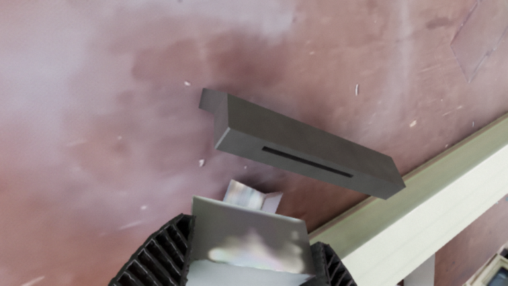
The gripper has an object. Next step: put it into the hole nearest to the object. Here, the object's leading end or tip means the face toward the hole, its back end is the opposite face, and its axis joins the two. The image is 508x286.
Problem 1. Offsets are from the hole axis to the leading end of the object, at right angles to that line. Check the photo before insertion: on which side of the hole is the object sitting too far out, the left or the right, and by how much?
The left, 31.0 mm
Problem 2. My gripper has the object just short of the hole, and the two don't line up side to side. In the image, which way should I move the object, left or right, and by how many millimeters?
Right, 31.0 mm
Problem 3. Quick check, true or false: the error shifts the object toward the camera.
True
